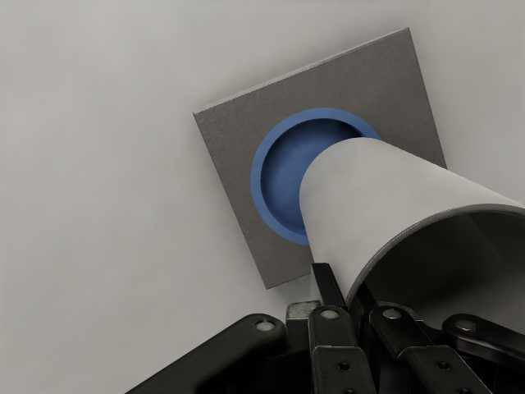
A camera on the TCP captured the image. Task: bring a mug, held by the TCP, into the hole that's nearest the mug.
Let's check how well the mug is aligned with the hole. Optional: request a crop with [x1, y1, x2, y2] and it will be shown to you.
[220, 70, 510, 360]
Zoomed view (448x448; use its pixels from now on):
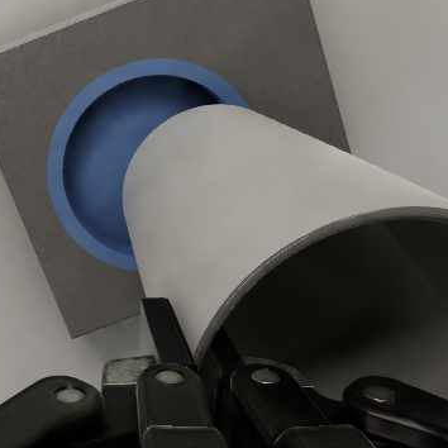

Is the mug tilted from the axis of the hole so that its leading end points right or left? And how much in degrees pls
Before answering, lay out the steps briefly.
Leading end at (210, 192)
50 mm back along its center line: (254, 244)
If it were straight, that would be at (252, 231)
The difference has a component of 3.1 px right
At about 3.07 px/mm, that's 3.1 / 3.07 = 1.0 mm
Its tail end leans asin(1.0 / 50) = 1° that way, so its leading end points left
Answer: 1 deg left

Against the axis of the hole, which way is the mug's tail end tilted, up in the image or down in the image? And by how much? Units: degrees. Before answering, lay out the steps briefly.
Leading end at (210, 192)
50 mm back along its center line: (254, 244)
If it were straight, that would be at (252, 231)
The difference has a component of 13.2 px down in the image
At about 2.98 px/mm, that's 13.2 / 2.98 = 4.4 mm
Its tail end leans asin(4.4 / 50) = 5° that way, so its leading end points up in the image
Answer: 5 deg down

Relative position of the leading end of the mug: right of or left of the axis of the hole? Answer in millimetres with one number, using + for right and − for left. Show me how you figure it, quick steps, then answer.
Leading end at (210, 192), hole at (156, 169)
Gap along the axis ≈ 13.0 mm
Pushed straight in, it lands at (202, 184)
Its miss has a component of 46.8 px right
Scale that way ≈ 2.44 px/mm
Offset = 46.8 / 2.44 = 19.2 mm
Answer: 19.2

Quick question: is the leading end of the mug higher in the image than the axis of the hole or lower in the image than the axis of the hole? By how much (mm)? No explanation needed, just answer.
6.3 mm lower

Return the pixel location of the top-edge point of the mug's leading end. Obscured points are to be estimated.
(218, 103)

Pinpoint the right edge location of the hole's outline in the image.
(248, 168)

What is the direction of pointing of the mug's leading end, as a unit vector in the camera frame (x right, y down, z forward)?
[-0.08, -0.34, 0.94]

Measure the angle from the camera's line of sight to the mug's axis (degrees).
26

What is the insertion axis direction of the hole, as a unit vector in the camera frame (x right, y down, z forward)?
[-0.06, -0.26, 0.96]

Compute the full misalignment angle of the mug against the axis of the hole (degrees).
5
